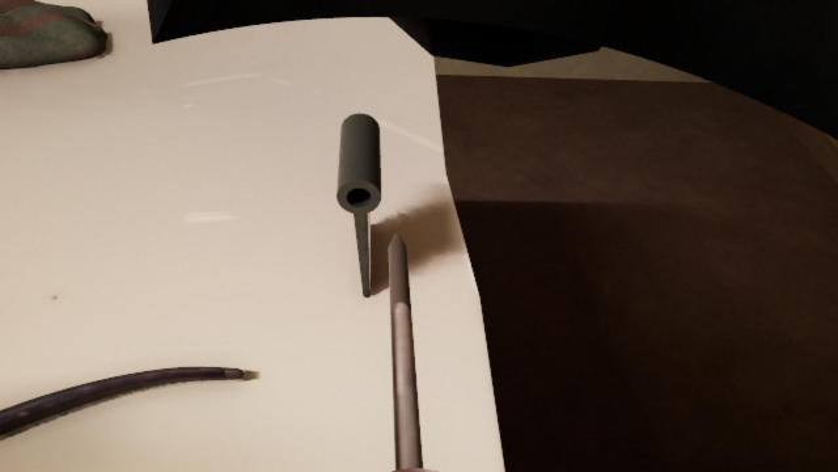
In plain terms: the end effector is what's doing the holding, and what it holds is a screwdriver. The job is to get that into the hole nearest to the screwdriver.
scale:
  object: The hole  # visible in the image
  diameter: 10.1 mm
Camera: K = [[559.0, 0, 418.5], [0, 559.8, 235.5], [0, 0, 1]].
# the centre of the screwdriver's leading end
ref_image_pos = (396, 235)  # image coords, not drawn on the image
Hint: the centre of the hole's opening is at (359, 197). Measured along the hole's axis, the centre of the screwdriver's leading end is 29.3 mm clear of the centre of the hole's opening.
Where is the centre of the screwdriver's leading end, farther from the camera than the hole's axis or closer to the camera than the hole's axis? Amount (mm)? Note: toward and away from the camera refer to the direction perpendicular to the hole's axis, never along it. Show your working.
Leading end at (396, 235), hole at (359, 197)
Gap along the axis ≈ 29.3 mm
Pushed straight in, it lands at (394, 184)
Its miss has a component of 13.5 px closer to the camera
Scale that way ≈ 1.92 px/mm
Offset = 13.5 / 1.92 = 7.0 mm
=> Closer, 7.0 mm

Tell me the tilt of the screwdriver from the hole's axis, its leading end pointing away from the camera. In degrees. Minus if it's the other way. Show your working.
If it were straight, the screwdriver would be seen about 44° from end-on
It's seen about 36° from end-on
Its back end leans 44 - 36 = 8° closer to the camera, so its leading end points farther from the camera
=> 8

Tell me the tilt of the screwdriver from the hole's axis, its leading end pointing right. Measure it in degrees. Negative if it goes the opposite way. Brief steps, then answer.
Leading end at (396, 235)
50 mm back along its center line: (402, 335)
If it were straight, that would be at (402, 351)
The difference has a component of 1.0 px left
At about 3.39 px/mm, that's 1.0 / 3.39 = 0.3 mm
Its back end leans asin(0.3 / 50) = 0° that way
=> 0

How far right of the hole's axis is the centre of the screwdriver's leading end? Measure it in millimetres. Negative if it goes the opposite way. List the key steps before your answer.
Leading end at (396, 235), hole at (359, 197)
Gap along the axis ≈ 29.3 mm
Pushed straight in, it lands at (394, 184)
Its miss has a component of 35.2 px right
Scale that way ≈ 2.48 px/mm
Offset = 35.2 / 2.48 = 14.2 mm
=> 14.2

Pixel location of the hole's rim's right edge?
(371, 197)

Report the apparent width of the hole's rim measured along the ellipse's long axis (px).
25 px

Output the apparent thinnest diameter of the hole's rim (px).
19 px

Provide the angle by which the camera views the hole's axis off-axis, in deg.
40°

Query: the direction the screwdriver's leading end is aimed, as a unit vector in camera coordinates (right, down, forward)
[-0.06, -0.59, 0.81]

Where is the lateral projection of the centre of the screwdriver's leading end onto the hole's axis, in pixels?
(358, 249)
